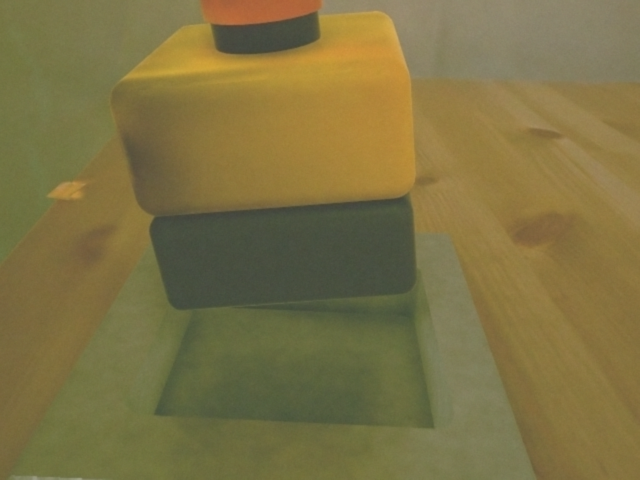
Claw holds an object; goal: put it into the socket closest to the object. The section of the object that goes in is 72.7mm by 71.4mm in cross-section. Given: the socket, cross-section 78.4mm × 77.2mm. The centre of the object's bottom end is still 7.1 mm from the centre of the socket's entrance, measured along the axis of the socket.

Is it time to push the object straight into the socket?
No. Swing the object's back end 9° right, pivoting on its bottom. Move the object 35.4 mm to the near side. Then guide it straight in.
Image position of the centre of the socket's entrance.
(298, 324)
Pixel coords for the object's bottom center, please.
(300, 245)
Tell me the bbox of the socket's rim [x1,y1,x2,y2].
[118, 254, 457, 429]
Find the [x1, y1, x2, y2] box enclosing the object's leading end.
[168, 192, 417, 315]
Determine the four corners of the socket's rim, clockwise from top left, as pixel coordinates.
(191, 254), (419, 264), (457, 429), (118, 414)
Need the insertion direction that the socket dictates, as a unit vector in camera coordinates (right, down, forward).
[-0.03, 0.90, 0.45]
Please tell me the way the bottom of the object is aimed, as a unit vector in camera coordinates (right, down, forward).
[0.12, 0.88, 0.46]
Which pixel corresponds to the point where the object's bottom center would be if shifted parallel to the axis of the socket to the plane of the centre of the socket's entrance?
(299, 264)
